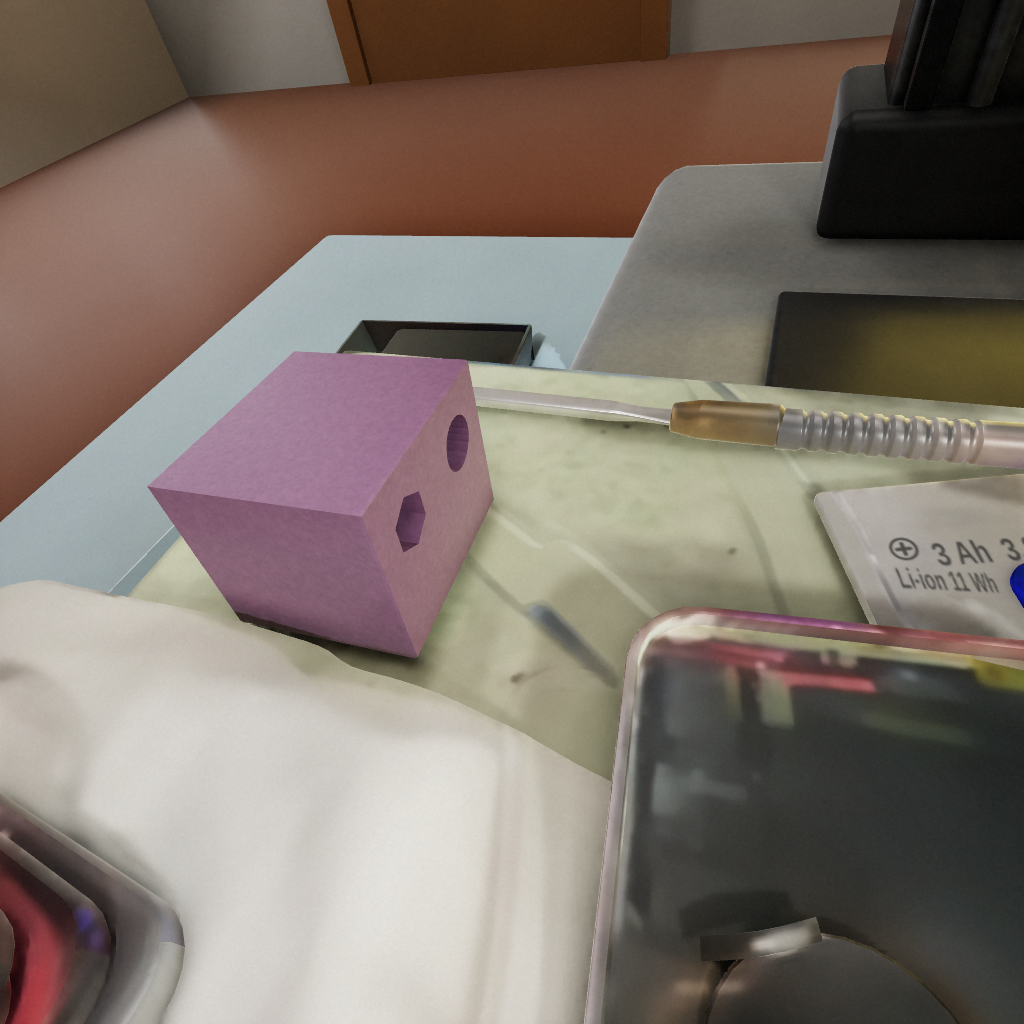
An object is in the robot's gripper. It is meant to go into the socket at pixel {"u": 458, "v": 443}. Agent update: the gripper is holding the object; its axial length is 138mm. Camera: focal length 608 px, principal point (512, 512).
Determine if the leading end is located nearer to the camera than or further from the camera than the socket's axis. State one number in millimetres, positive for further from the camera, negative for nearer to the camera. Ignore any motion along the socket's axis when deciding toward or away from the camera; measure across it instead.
7

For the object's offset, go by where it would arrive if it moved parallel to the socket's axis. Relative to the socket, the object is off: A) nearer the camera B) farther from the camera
B

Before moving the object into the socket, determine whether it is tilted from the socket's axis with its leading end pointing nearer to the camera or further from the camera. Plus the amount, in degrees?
0.7° further

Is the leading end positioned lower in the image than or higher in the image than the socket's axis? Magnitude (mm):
9 mm higher

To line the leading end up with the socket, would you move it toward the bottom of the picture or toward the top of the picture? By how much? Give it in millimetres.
9 mm down
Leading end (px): (671, 417)
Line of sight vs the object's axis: 85.5°
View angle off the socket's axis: 66.9°
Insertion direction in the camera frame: [-0.95, -0.12, 0.30]
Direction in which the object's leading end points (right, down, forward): [-0.94, -0.12, 0.31]
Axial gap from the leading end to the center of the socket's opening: 42 mm
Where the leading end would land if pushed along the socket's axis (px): (473, 402)
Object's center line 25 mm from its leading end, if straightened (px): (807, 427)
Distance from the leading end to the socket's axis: 11 mm
